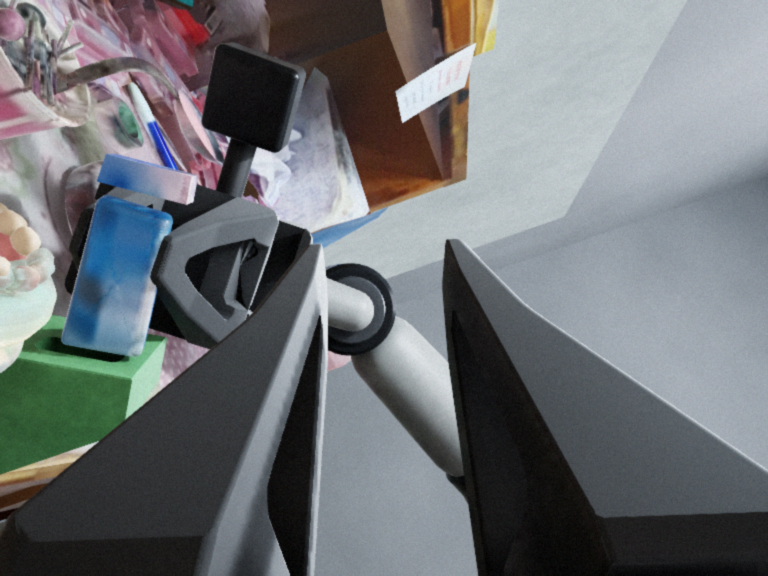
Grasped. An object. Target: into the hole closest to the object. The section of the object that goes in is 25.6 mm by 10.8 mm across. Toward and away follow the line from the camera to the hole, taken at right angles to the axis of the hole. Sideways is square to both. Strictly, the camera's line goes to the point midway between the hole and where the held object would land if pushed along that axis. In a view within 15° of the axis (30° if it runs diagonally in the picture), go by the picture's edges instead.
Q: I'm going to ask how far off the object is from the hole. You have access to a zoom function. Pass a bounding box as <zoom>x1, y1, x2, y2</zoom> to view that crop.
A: <zoom>0, 80, 300, 380</zoom>
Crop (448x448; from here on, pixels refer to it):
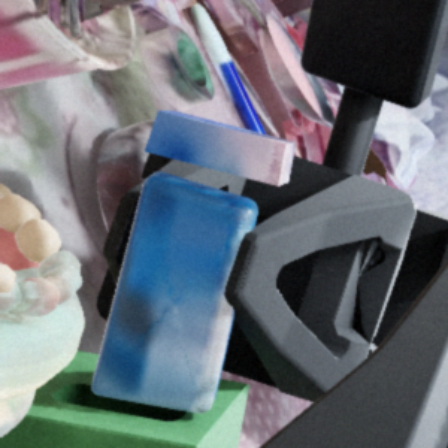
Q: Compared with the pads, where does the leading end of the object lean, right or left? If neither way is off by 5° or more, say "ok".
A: ok
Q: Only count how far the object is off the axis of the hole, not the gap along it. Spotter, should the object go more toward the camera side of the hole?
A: No
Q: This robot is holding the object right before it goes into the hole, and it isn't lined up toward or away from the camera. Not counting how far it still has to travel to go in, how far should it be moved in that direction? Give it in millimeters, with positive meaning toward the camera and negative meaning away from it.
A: -3.2 mm
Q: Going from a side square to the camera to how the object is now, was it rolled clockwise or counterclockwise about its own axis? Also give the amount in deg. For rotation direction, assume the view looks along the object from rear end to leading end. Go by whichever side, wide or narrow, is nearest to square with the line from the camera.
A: 8.5° clockwise
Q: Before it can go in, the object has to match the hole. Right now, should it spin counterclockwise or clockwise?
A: clockwise
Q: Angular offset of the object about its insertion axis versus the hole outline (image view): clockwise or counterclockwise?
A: counterclockwise
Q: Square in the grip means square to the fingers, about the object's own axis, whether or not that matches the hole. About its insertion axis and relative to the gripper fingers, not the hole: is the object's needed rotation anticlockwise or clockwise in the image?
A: clockwise
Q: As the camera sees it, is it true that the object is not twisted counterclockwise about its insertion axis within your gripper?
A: No
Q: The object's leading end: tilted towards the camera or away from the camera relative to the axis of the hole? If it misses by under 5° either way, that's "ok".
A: ok
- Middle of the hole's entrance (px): x=122, y=402
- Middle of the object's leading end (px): x=153, y=401
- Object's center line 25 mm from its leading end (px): x=172, y=298
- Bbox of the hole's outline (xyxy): [53, 383, 188, 421]
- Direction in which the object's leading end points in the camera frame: [-0.27, 0.94, 0.19]
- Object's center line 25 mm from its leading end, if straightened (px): x=170, y=297
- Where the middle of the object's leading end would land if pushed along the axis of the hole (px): x=151, y=409
